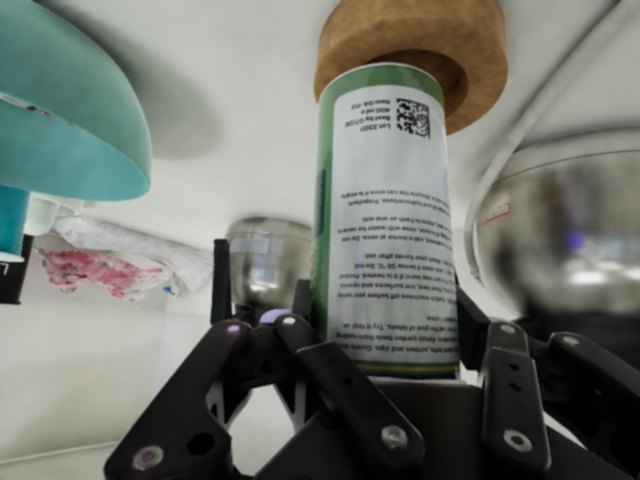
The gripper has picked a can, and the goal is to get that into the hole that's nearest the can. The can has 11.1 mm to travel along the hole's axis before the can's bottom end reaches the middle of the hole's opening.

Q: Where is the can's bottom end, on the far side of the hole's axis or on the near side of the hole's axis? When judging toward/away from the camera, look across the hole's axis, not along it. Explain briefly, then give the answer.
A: Leading end at [378, 106], hole at [404, 96]
Gap along the axis ≈ 11.1 mm
Pushed straight in, it lands at [379, 88]
Its miss has a component of 9.2 px to the near side
Scale that way ≈ 1.24 px/mm
Offset = 9.2 / 1.24 = 7.4 mm
So: near side
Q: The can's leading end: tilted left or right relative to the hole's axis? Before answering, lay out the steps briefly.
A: Leading end at [378, 106]
50 mm back along its center line: [379, 193]
If it were straight, that would be at [373, 193]
The difference has a component of 5.7 px right
At about 2.04 px/mm, that's 5.7 / 2.04 = 2.8 mm
Its tail end leans asin(2.8 / 50) = 3° that way, so its leading end points left
So: left
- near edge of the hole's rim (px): [408, 49]
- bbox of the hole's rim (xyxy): [344, 49, 468, 130]
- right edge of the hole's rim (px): [467, 94]
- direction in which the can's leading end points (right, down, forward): [0.04, -0.97, 0.25]
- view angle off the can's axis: 54 degrees
